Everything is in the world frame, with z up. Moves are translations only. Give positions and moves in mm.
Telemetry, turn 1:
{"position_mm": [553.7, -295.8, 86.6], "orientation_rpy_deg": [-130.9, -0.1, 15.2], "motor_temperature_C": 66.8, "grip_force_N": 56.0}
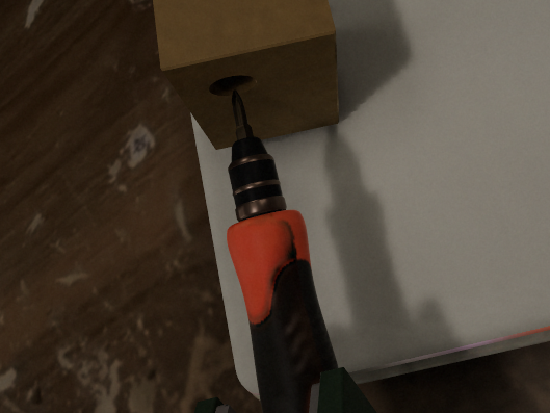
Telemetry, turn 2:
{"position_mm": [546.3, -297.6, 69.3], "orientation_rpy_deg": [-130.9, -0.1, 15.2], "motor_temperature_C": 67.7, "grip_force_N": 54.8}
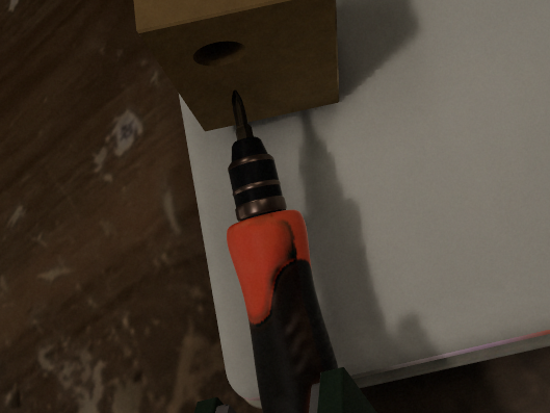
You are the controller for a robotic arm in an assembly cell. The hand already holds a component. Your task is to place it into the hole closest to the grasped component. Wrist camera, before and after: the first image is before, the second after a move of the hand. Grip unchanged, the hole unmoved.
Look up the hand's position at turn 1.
[553.7, -295.8, 86.6]
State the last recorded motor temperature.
67.7 C
